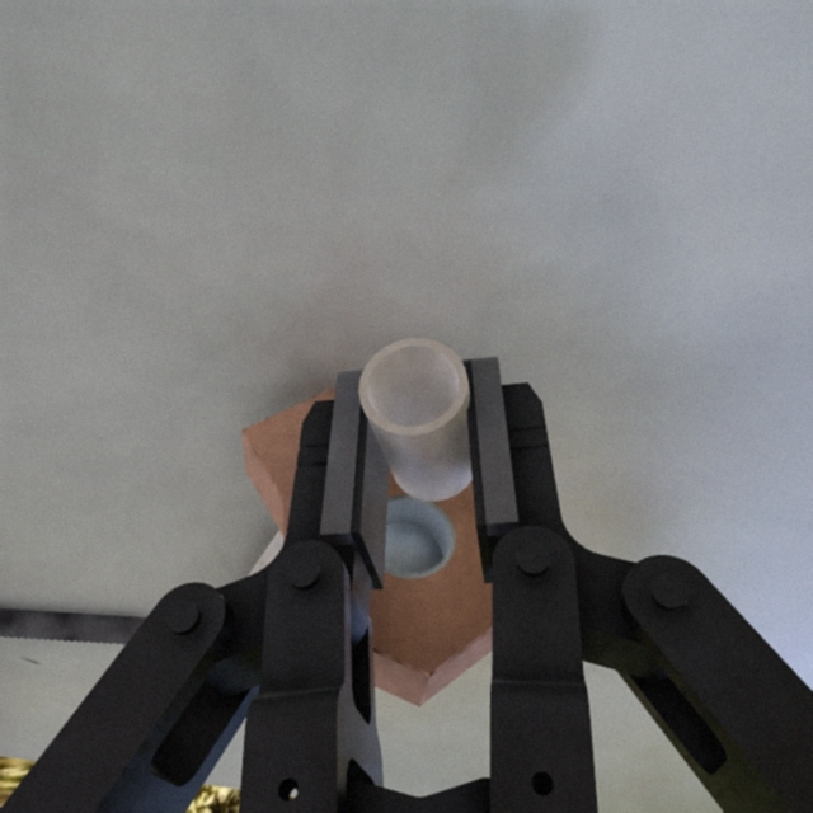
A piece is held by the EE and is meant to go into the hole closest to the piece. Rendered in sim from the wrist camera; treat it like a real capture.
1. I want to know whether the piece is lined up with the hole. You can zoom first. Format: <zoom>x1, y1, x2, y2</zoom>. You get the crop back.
<zoom>290, 150, 710, 570</zoom>
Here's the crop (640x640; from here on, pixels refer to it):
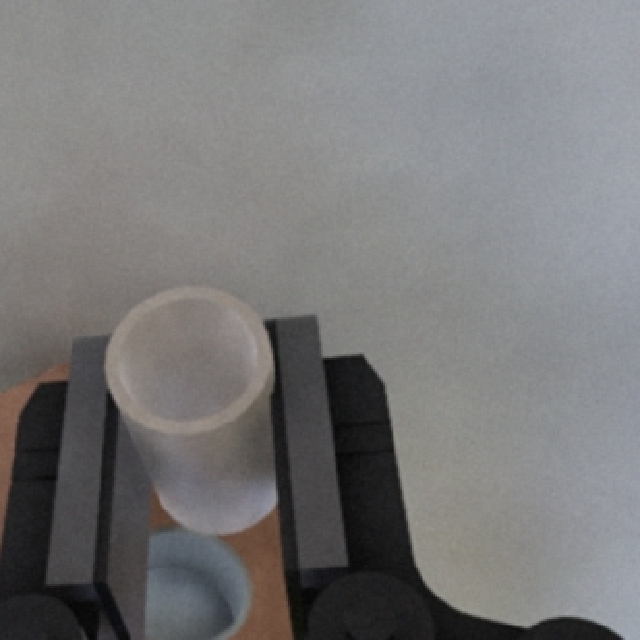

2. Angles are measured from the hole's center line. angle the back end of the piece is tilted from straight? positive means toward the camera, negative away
+18°

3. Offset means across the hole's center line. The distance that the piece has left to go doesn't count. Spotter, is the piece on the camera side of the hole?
No

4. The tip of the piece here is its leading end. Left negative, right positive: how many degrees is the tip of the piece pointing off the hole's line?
11°

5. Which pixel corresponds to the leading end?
[219, 470]

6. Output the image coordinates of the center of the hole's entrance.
[180, 586]

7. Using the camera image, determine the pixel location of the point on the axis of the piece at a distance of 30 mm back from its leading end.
[192, 373]

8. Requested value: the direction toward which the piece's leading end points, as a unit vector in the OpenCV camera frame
[0.14, 0.45, 0.88]

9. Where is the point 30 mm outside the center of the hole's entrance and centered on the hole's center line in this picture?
[204, 470]

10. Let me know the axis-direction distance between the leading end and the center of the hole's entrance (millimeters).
25.7 mm

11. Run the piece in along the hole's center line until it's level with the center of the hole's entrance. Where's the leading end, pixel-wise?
[197, 568]

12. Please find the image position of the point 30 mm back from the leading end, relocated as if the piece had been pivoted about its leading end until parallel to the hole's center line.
[254, 320]

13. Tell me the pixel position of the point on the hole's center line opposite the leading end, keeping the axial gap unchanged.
[200, 489]
